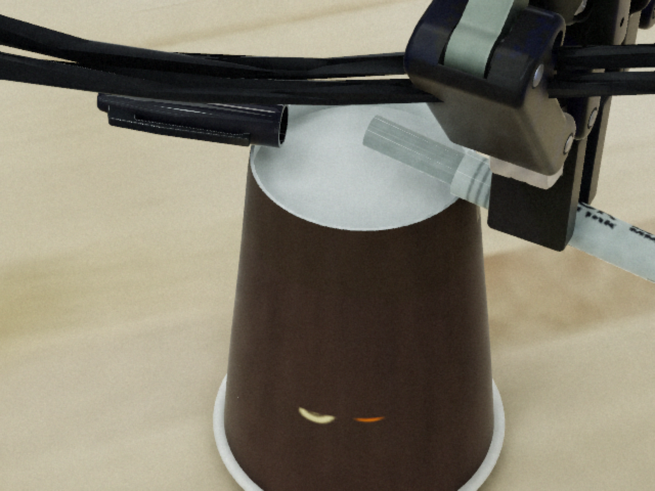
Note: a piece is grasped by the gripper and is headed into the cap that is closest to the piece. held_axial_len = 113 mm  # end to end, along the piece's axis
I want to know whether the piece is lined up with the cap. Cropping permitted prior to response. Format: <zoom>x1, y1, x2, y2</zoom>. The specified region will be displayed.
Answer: <zoom>250, 0, 550, 300</zoom>
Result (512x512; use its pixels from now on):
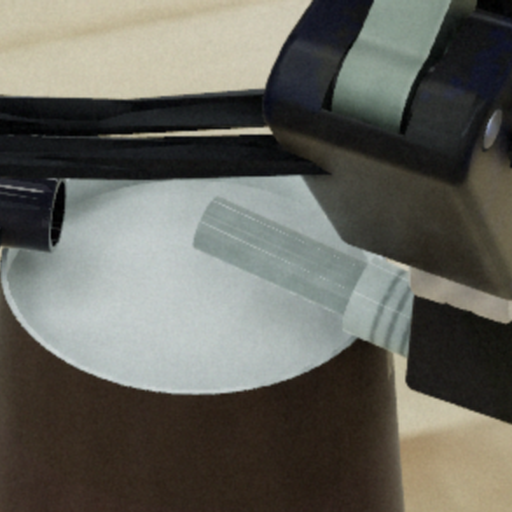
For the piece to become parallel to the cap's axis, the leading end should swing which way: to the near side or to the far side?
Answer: Near side
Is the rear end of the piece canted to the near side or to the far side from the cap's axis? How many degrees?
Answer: Near side, 7°
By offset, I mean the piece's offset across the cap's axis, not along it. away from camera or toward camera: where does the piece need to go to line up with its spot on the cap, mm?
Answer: away from camera, 2.7 mm
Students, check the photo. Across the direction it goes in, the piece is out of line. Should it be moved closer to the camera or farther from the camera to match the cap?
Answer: Farther
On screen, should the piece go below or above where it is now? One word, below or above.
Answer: below
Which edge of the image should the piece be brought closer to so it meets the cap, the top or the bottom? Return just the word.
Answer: bottom
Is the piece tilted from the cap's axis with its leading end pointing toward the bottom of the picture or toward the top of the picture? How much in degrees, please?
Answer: Up, 16°
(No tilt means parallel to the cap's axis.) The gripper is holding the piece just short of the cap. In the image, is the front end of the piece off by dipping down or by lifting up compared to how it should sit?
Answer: up
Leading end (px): (206, 222)
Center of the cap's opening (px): (58, 213)
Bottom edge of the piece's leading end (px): (194, 249)
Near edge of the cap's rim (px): (52, 212)
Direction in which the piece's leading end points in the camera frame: [-0.88, -0.41, 0.23]
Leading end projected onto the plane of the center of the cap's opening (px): (56, 200)
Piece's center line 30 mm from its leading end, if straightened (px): (398, 250)
